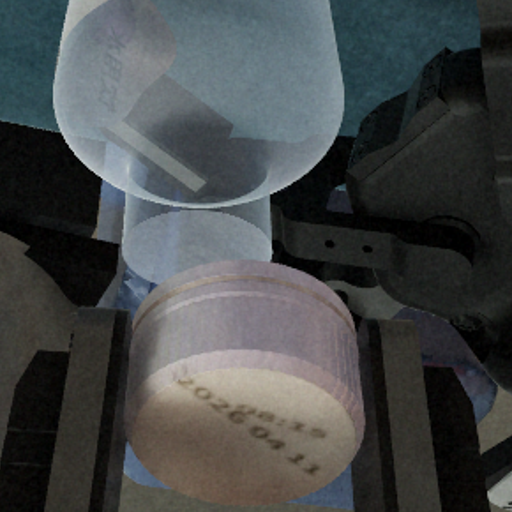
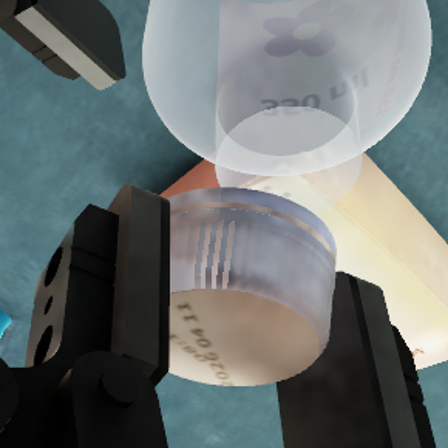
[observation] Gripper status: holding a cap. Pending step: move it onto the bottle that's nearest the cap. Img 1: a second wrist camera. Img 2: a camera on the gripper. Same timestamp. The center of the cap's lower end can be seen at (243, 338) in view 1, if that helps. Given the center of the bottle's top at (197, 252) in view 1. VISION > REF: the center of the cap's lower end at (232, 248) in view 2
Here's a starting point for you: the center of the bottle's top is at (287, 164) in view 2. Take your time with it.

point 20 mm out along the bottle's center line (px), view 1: (193, 367)
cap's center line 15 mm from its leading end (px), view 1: (242, 429)
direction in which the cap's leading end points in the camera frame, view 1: [0.02, -0.54, 0.84]
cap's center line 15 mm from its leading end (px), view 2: (226, 327)
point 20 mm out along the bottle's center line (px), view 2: (295, 241)
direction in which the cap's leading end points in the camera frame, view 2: [0.17, -0.80, 0.57]
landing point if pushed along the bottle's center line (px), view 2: (230, 177)
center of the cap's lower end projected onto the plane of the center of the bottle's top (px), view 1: (242, 229)

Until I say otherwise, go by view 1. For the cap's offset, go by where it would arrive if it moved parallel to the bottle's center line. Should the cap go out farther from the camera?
Yes

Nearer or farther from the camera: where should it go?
farther

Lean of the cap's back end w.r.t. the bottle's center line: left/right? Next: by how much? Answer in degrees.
left, 1.4 deg

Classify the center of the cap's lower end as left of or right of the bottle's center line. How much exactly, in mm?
right, 7.4 mm

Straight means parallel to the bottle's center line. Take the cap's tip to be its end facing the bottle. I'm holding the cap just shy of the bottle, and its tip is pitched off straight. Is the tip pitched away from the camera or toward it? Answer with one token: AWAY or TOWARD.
AWAY

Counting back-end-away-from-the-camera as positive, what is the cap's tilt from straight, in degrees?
-13.1 degrees

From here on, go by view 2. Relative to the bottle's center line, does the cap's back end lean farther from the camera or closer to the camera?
farther

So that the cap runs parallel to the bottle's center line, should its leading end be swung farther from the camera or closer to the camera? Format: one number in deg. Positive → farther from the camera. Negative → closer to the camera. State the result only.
11.8
